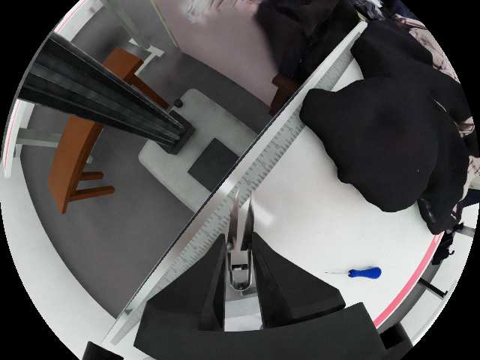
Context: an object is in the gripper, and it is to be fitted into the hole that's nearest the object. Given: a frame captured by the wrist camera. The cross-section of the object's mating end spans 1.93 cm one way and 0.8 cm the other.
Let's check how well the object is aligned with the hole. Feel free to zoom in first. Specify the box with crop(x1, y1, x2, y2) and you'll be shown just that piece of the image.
crop(190, 230, 290, 330)
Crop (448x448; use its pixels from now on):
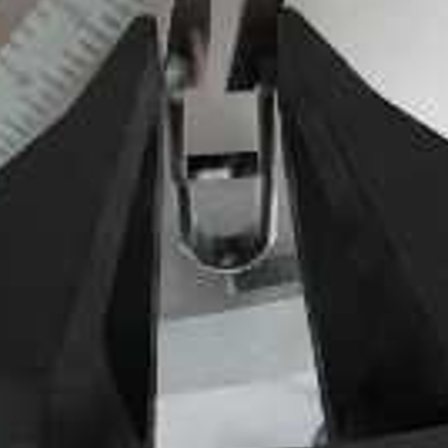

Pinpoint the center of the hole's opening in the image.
(274, 270)

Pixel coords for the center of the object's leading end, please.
(227, 257)

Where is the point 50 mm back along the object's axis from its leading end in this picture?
(227, 129)

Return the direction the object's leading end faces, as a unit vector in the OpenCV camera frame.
[0.00, 0.90, 0.43]

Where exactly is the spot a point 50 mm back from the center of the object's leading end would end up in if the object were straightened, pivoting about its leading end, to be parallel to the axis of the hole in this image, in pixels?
(161, 72)

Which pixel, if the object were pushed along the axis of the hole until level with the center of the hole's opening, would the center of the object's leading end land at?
(232, 271)

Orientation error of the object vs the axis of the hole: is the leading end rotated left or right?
Left

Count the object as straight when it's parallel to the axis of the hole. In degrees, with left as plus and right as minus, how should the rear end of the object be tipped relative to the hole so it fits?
+10°

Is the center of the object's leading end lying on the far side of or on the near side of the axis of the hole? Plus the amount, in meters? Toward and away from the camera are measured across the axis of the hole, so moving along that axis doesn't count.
Far side, 0.0045 m

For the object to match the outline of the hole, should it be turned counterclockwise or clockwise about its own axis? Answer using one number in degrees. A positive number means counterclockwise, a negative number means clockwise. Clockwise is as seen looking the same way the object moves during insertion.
-1

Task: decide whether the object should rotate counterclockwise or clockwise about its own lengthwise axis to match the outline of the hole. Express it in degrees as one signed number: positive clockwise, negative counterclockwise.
1

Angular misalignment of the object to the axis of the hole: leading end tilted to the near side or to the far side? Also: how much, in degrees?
Far side, 25°

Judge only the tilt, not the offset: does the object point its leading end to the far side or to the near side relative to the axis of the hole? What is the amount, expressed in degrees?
Far side, 25°
